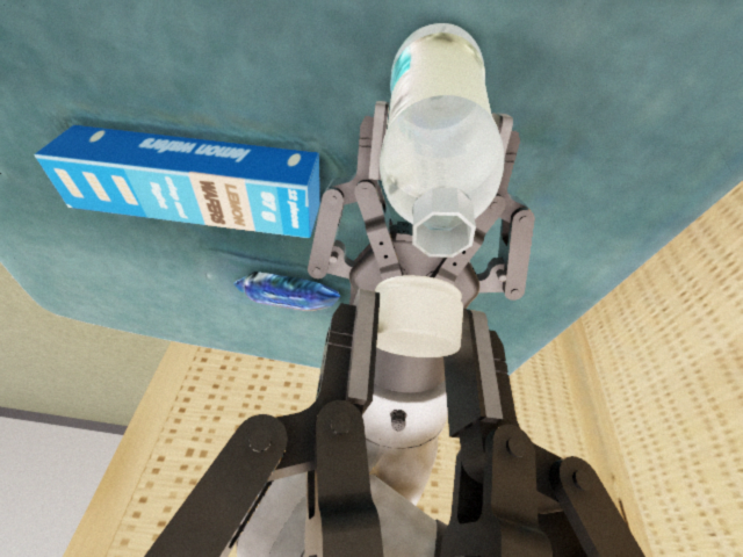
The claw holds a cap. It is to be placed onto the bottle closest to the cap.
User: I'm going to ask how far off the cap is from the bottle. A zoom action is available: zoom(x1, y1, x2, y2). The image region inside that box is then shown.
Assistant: zoom(300, 150, 530, 380)
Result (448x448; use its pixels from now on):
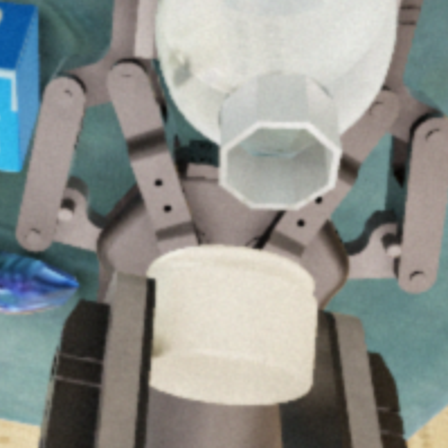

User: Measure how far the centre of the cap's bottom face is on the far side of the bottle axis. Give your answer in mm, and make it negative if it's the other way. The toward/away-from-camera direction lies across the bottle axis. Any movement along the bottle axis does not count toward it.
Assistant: 0.2

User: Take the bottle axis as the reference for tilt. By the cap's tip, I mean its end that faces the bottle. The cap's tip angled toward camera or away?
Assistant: toward

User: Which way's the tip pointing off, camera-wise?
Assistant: Toward the camera.

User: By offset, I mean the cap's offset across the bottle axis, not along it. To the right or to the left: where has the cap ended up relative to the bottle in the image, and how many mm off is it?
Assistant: To the left, 9.6 mm

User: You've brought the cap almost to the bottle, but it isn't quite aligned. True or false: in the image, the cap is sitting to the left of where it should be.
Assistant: True

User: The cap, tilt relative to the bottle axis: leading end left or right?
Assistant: Right

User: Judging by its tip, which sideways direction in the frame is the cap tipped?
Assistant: Right

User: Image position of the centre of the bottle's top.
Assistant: (278, 168)

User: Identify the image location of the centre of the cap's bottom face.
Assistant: (229, 281)

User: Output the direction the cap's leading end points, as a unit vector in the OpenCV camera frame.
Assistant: [0.12, -0.90, 0.42]

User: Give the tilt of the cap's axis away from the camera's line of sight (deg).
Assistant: 67 degrees

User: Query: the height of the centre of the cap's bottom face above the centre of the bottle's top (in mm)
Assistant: 29.2 mm

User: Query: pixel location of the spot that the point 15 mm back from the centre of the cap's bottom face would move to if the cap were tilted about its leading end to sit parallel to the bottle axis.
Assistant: (228, 351)

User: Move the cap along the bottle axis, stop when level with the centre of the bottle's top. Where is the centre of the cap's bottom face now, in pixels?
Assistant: (231, 170)
